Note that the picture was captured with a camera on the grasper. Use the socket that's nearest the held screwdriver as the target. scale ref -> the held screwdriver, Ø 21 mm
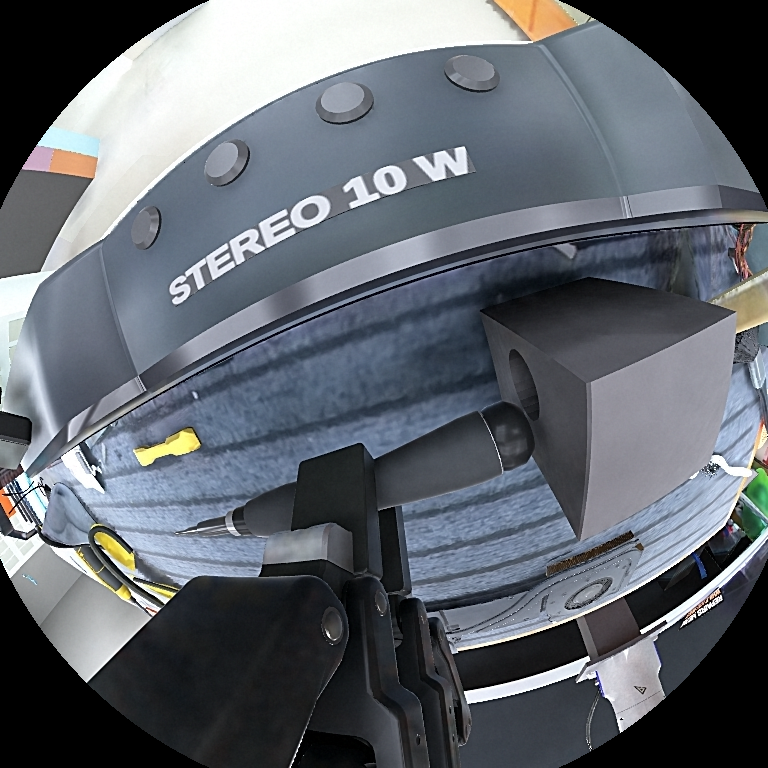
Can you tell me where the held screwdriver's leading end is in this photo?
x=527, y=425

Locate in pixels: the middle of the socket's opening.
x=523, y=385

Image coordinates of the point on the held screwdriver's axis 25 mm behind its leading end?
x=452, y=457

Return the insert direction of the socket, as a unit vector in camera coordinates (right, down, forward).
[0.93, -0.31, -0.18]

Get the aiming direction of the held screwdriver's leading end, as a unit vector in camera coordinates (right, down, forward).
[0.92, -0.38, -0.12]

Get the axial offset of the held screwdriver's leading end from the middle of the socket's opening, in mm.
3.2

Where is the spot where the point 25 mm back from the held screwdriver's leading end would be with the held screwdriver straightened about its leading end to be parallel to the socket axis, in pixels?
x=450, y=451

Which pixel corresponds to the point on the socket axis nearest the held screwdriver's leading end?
x=514, y=388

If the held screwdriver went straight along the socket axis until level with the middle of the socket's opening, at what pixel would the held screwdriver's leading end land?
x=536, y=422

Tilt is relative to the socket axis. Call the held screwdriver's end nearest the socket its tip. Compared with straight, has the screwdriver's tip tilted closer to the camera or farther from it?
Farther from the camera.

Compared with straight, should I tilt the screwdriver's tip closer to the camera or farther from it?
Closer to the camera.

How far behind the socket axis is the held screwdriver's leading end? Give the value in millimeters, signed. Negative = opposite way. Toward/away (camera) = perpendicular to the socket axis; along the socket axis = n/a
-1.2

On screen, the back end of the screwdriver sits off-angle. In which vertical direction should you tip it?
Up

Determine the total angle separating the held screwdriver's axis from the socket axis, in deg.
5
